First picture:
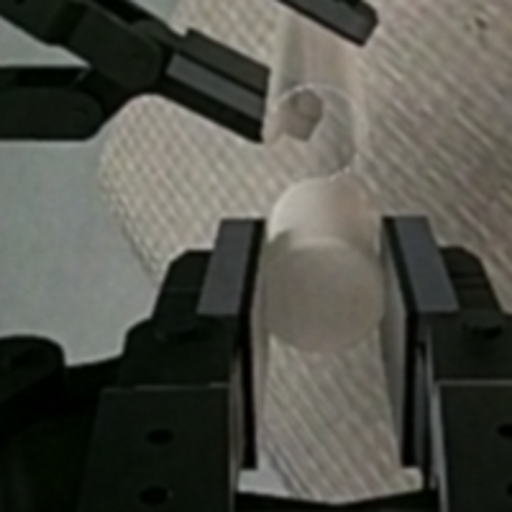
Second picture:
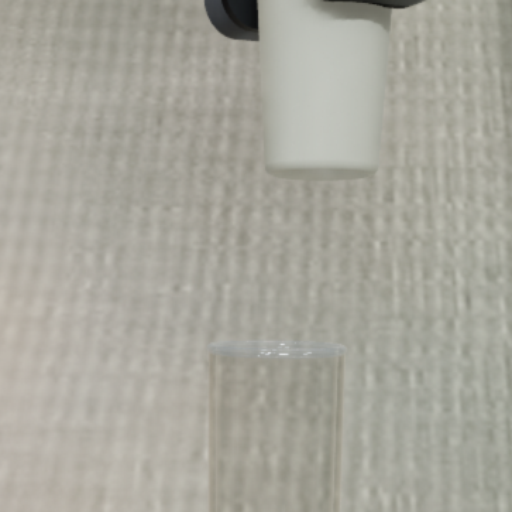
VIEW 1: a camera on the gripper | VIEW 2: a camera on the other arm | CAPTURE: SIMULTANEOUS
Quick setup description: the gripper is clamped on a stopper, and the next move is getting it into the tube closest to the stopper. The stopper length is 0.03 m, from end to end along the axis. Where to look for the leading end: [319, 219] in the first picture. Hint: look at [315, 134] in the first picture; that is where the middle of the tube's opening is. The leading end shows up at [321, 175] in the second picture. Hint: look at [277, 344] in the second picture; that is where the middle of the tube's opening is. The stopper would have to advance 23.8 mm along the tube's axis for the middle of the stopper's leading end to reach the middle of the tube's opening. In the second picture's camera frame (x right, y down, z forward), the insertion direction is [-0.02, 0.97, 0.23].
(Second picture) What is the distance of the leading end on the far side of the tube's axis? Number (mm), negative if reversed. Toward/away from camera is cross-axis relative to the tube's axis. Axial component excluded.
4.3
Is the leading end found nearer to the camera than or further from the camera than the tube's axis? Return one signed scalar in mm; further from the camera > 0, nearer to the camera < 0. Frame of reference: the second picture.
4.3
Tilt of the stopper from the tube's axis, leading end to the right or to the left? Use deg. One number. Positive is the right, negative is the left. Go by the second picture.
0
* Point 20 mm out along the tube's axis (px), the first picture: [316, 172]
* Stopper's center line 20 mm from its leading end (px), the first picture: [321, 270]
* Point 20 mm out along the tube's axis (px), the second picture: [279, 200]
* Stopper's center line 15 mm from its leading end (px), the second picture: [323, 63]
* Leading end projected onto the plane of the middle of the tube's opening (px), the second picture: [316, 343]
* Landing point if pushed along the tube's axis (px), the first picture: [319, 170]
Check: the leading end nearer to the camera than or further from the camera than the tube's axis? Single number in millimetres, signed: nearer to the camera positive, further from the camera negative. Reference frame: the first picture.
-7.2
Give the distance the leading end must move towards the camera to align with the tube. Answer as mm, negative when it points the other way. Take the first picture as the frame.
7.2
